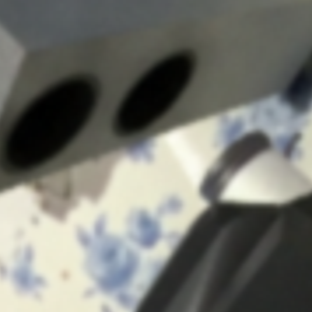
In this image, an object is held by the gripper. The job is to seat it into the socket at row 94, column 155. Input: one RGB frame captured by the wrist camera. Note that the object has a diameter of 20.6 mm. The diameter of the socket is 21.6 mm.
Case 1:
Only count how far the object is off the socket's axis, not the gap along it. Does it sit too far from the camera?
Yes.
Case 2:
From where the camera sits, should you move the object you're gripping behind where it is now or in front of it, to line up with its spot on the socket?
In front
